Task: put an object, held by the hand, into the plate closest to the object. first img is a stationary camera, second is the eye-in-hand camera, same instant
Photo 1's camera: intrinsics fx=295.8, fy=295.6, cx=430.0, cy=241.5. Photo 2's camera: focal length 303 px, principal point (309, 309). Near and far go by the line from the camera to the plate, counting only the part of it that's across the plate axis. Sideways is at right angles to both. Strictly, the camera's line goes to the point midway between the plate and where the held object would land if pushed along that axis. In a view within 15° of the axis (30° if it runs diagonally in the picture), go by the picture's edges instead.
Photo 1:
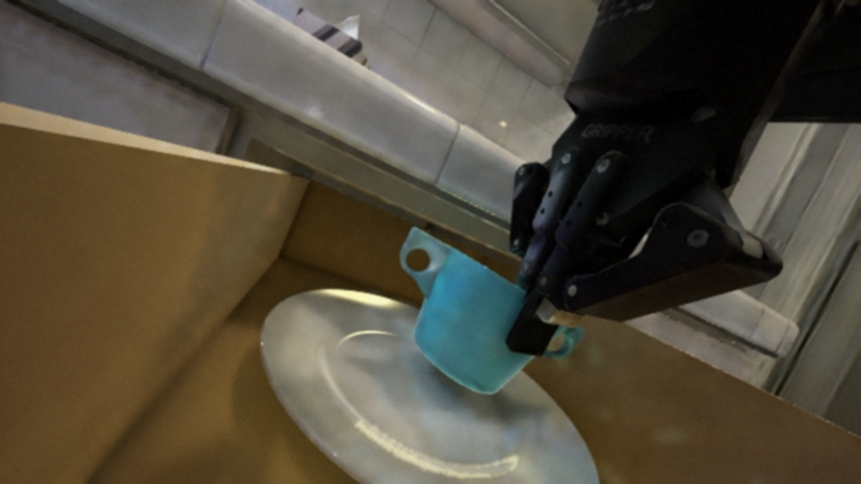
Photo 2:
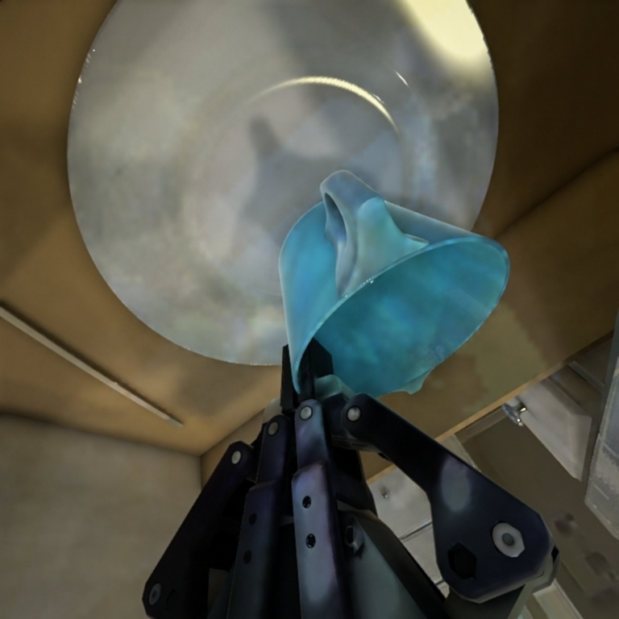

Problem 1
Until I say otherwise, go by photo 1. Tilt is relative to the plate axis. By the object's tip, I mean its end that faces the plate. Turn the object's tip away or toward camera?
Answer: away

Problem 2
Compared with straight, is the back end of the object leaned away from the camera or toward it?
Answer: Away from the camera

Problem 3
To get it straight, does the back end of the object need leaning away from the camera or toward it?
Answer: Toward the camera

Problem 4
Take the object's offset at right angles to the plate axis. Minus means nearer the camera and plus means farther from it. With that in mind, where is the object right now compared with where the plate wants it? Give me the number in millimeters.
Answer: +6.6 mm

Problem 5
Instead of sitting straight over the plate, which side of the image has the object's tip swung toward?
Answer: Left

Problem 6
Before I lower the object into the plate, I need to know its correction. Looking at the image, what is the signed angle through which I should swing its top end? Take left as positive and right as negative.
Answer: 7°

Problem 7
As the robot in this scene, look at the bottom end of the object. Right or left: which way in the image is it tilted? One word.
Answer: left

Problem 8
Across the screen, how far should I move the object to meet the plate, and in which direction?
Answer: 7.3 mm to the left

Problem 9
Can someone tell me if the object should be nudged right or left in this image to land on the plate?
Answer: It should be nudged left.
